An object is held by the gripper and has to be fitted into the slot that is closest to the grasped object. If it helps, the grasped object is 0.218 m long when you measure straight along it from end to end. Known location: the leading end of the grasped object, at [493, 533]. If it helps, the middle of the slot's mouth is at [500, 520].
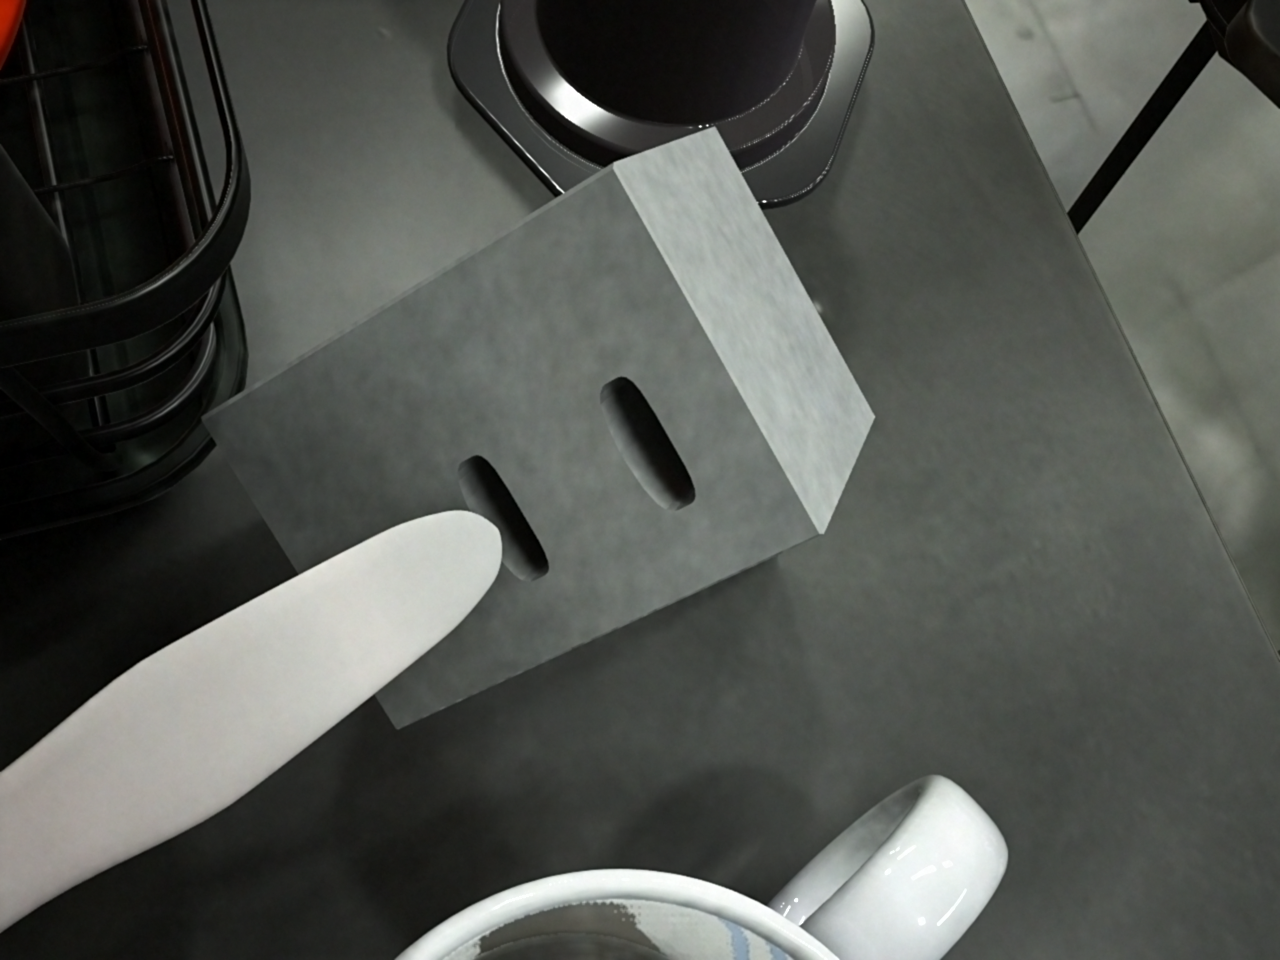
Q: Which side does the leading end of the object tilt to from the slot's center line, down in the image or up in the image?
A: Down
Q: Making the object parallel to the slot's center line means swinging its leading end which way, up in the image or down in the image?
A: Up
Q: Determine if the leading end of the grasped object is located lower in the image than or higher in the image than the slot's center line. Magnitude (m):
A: 0.004 m higher
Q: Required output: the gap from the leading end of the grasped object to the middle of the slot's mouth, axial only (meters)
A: 0.016
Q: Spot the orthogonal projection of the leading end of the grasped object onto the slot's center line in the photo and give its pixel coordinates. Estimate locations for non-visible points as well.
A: [456, 561]
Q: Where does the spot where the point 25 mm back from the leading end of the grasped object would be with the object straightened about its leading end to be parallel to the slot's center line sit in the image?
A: [411, 609]
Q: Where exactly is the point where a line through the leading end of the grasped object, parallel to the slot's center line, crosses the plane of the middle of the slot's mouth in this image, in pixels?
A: [534, 494]
